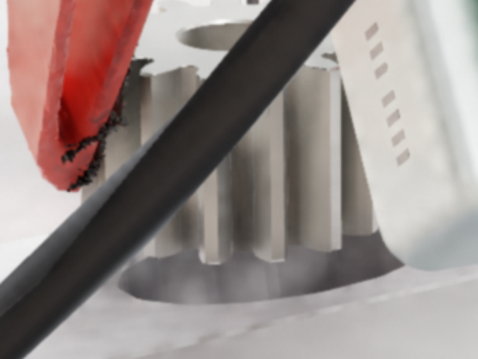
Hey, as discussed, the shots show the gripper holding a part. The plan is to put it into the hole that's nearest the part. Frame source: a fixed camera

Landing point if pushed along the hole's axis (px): (241, 254)
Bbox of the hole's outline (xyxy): [118, 220, 430, 304]
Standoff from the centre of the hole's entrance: 5.9 mm
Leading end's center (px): (235, 213)
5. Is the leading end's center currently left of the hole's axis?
Yes
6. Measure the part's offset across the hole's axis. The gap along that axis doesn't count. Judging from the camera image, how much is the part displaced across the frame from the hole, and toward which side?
4.5 mm toward the left
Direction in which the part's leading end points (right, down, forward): [-0.02, 0.96, 0.29]
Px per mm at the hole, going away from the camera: 1.7
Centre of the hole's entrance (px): (275, 260)
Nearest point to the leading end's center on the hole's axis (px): (269, 218)
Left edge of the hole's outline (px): (116, 282)
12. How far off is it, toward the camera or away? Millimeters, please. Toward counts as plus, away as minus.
-6.3 mm
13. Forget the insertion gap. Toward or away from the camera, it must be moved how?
Toward the camera
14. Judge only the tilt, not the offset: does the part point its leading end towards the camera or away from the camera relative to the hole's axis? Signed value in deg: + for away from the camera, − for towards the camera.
6
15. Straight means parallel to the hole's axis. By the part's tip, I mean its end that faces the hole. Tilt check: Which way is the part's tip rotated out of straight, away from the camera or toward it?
The tip is rotated 6° away from the camera.
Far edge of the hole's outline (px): (269, 225)
